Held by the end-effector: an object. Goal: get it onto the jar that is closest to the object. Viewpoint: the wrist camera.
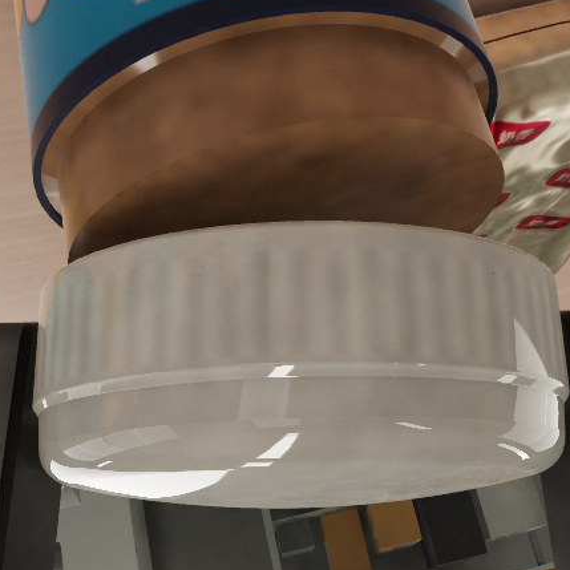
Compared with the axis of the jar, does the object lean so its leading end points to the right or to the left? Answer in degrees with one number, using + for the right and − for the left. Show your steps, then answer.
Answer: Leading end at (299, 303)
20 mm back along its center line: (302, 448)
If it were straight, that would be at (332, 442)
The difference has a component of 30.1 px to the left
At about 7.51 px/mm, that's 30.1 / 7.51 = 4.0 mm
Its back end leans asin(4.0 / 20) = 12° that way, so its leading end points to the right
Answer: 12
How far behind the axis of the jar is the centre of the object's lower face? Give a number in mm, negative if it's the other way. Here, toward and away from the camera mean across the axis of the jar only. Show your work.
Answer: Leading end at (299, 303), jar at (291, 241)
Gap along the axis ≈ 8.5 mm
Pushed straight on, it lands at (286, 250)
Its miss has a component of 7.5 px away from the viewer
Scale that way ≈ 2.75 px/mm
Offset = 7.5 / 2.75 = 2.7 mm
Answer: 2.7
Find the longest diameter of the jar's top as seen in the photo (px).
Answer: 447 px
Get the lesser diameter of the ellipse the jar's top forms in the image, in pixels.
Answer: 184 px
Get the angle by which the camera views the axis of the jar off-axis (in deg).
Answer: 66°
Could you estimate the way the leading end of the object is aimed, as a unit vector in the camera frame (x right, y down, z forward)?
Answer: [-0.03, -0.95, 0.31]
